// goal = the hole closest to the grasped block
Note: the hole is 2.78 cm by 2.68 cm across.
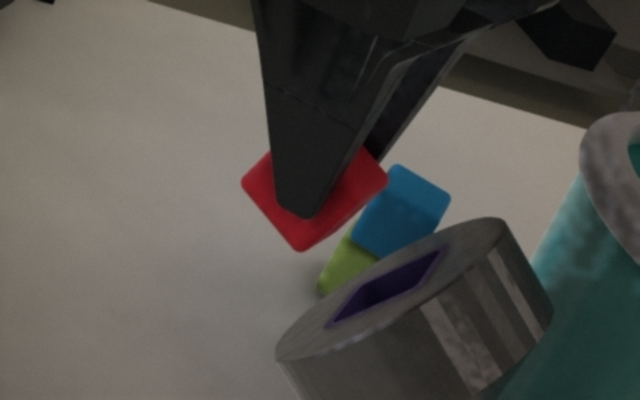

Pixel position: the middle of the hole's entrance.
(387, 285)

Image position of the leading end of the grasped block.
(346, 218)

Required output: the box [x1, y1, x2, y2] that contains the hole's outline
[330, 248, 442, 325]

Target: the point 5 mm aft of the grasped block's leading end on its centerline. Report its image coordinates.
(334, 204)

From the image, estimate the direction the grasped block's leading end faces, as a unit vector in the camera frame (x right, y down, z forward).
[0.64, 0.76, -0.10]

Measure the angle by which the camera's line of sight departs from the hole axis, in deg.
77°

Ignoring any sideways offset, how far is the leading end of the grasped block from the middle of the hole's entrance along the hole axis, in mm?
21.6 mm

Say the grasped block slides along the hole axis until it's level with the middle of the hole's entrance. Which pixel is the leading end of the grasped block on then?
(386, 285)

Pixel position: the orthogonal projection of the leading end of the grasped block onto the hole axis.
(347, 218)

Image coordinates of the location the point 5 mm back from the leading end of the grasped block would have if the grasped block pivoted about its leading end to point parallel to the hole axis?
(337, 202)

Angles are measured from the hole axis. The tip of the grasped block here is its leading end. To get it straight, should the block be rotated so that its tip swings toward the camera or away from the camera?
Away from the camera

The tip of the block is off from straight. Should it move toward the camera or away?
away

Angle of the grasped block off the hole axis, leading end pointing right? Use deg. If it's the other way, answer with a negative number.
+9

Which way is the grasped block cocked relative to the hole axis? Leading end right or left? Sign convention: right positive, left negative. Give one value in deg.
+9

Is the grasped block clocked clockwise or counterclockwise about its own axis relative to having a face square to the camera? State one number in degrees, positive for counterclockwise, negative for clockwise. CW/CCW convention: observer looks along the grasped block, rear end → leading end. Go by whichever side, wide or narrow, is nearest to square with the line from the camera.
-26

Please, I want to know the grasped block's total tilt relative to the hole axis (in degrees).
16°
